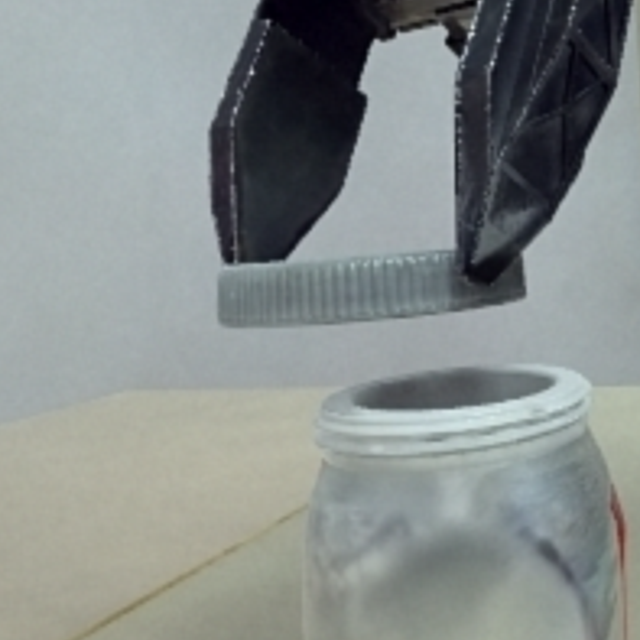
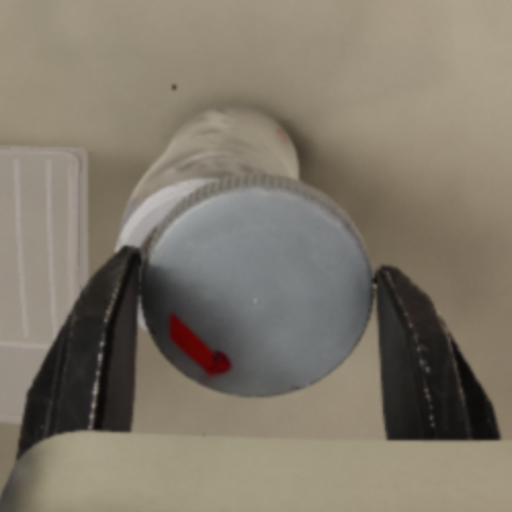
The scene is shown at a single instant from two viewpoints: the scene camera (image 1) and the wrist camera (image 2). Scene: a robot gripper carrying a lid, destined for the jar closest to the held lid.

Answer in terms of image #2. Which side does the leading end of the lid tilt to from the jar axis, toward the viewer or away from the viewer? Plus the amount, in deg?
1° toward
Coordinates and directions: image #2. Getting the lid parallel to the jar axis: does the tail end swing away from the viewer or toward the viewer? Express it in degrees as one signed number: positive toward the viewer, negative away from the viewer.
1
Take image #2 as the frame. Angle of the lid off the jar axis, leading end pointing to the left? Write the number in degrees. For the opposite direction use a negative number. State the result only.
1
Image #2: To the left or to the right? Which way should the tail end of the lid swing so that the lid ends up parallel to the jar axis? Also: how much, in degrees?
1° left
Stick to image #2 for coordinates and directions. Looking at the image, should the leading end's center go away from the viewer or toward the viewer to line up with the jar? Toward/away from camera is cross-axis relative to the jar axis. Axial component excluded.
away
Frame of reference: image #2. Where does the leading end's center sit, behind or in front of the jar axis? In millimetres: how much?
5.5 mm in front
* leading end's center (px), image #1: [379, 310]
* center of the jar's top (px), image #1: [456, 386]
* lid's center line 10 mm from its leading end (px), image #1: [375, 252]
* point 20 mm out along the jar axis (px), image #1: [449, 267]
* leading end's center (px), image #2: [257, 283]
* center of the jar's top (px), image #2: [205, 275]
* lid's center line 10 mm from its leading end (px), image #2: [256, 302]
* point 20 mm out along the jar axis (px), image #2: [196, 309]
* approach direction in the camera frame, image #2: [-0.05, -0.43, 0.90]
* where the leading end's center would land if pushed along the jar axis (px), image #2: [258, 262]
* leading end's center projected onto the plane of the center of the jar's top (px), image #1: [383, 388]
